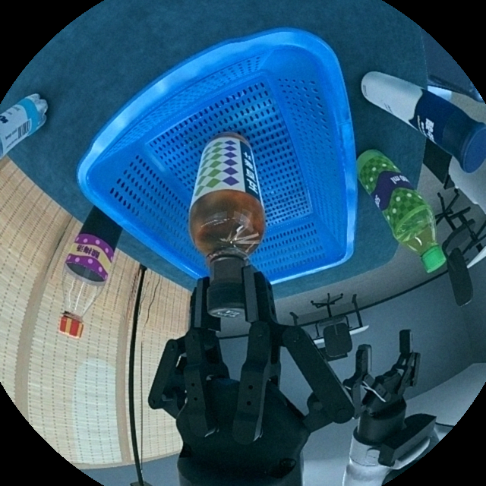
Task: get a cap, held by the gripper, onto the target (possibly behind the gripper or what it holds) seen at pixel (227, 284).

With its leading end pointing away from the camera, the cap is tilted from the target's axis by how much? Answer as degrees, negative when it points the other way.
-1
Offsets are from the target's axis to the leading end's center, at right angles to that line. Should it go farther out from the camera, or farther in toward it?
Farther in toward the camera, 3.3 mm.
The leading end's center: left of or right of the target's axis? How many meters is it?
Right, 0.0008 m
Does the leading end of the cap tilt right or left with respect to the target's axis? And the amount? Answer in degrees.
0 deg
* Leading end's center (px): [229, 290]
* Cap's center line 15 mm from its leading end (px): [229, 311]
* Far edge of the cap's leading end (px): [229, 297]
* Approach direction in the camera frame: [-0.06, -0.80, 0.59]
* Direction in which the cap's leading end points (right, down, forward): [-0.06, -0.82, 0.57]
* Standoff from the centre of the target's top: 0.0030 m
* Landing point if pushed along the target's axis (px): [229, 286]
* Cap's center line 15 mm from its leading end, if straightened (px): [229, 311]
